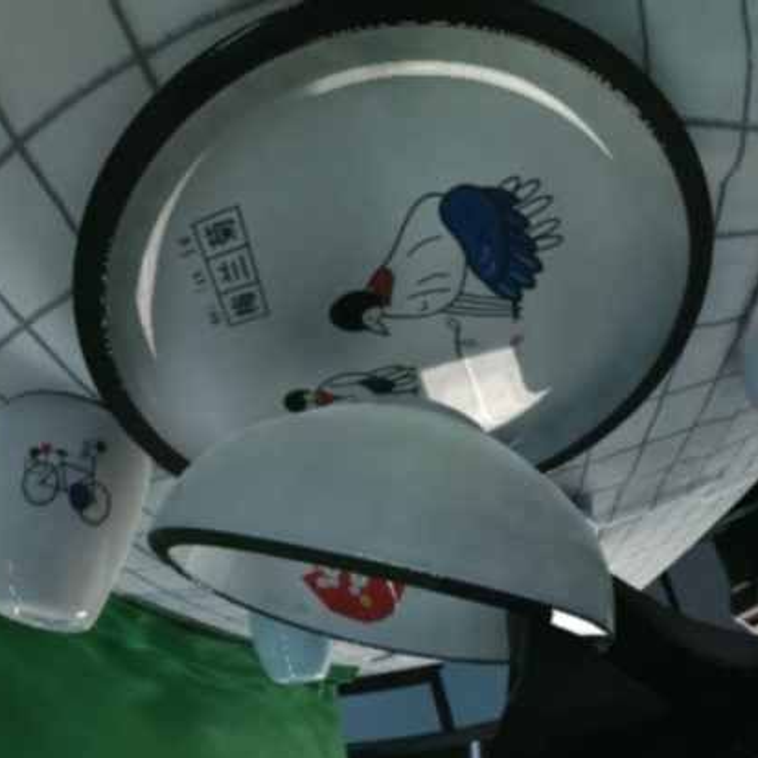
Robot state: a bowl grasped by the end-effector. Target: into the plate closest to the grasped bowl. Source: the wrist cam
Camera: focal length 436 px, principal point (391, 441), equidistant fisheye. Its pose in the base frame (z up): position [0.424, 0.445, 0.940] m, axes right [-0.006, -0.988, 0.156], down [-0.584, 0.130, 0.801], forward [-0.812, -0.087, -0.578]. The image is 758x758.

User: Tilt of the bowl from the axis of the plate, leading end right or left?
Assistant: Right
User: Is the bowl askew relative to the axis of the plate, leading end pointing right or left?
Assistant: Right
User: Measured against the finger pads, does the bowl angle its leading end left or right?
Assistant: Right
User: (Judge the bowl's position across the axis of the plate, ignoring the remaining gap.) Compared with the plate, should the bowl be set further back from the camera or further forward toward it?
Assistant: Further forward
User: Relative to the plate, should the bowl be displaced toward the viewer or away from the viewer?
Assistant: Toward the viewer
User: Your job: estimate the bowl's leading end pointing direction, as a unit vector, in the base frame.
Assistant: [0.04, -0.37, -0.93]
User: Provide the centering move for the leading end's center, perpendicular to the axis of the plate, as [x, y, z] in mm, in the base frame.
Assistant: [17.5, -4.2, 0.0]
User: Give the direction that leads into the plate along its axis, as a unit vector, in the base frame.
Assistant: [0.00, 0.00, -1.00]
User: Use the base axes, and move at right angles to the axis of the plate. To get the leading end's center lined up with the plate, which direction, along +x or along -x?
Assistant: +x
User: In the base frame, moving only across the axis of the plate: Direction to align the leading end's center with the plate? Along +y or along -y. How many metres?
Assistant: -y, 0.0042 m
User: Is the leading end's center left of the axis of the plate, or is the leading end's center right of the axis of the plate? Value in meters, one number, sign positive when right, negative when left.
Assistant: -0.0075
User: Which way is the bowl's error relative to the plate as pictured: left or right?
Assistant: Left
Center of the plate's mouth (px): (419, 371)
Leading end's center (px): (411, 448)
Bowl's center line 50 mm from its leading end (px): (371, 618)
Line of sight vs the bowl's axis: 58°
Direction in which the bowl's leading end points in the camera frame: [0.22, -0.82, 0.53]
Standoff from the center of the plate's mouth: 0.0133 m
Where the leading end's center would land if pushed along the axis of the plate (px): (403, 413)
